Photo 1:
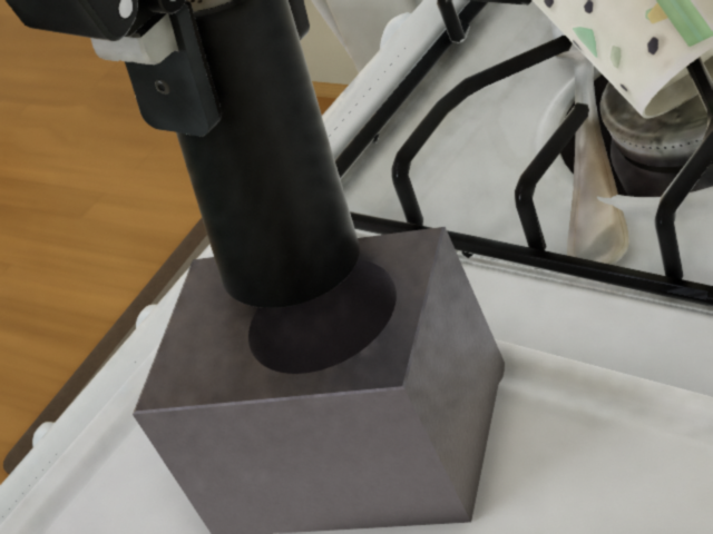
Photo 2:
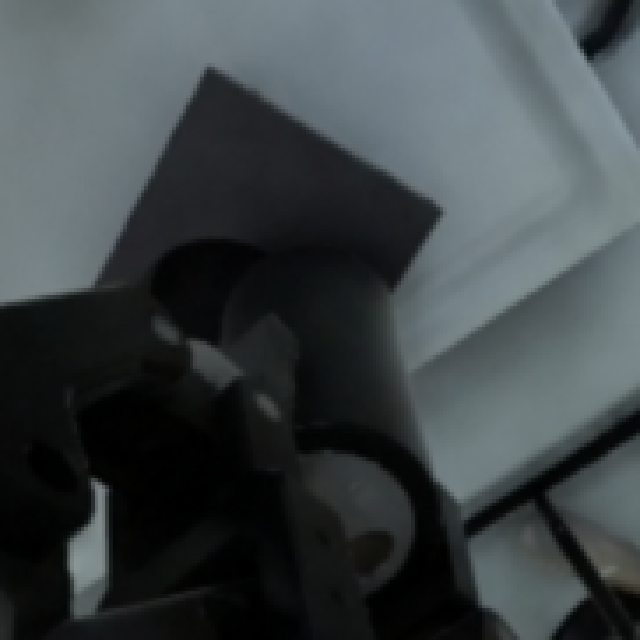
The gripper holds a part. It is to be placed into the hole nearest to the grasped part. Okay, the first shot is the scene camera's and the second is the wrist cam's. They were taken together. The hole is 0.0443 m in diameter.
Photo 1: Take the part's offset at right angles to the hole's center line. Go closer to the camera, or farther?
Closer.

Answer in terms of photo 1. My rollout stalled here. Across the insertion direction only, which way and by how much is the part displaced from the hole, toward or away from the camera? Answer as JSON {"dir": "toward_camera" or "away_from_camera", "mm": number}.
{"dir": "away_from_camera", "mm": 22}

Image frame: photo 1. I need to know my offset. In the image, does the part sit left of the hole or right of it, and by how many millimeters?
Left of it, 1 mm

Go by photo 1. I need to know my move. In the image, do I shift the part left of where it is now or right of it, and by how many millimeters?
Right of it, 1 mm

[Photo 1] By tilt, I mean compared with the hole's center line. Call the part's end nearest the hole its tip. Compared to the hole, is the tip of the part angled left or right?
Left.

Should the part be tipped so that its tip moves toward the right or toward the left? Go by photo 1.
Its tip should move toward the right.
